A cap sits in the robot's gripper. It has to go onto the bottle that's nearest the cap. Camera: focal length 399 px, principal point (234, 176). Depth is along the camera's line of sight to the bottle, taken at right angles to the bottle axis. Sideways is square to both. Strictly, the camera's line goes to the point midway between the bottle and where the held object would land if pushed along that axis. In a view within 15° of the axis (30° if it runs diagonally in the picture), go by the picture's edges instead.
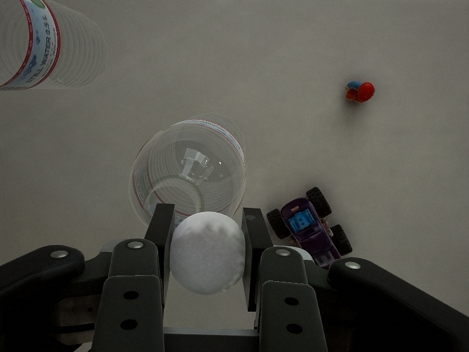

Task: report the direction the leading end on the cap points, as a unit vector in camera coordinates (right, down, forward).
[-0.06, -0.22, 0.97]
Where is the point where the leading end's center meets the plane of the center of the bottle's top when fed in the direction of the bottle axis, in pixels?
(212, 227)
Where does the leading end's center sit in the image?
(208, 247)
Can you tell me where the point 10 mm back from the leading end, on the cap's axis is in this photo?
(208, 259)
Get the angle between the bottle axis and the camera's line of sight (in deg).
21
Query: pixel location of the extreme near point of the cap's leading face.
(221, 213)
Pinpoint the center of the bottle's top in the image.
(169, 211)
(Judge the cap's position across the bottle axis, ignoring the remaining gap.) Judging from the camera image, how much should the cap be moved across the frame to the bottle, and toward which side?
19.3 mm toward the left
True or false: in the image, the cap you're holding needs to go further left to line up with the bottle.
True
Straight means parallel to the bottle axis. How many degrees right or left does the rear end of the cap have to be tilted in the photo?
4° left.
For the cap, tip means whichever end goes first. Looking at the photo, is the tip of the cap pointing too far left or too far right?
It's pointing too far left.
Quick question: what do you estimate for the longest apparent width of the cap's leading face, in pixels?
76
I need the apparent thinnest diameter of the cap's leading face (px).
71
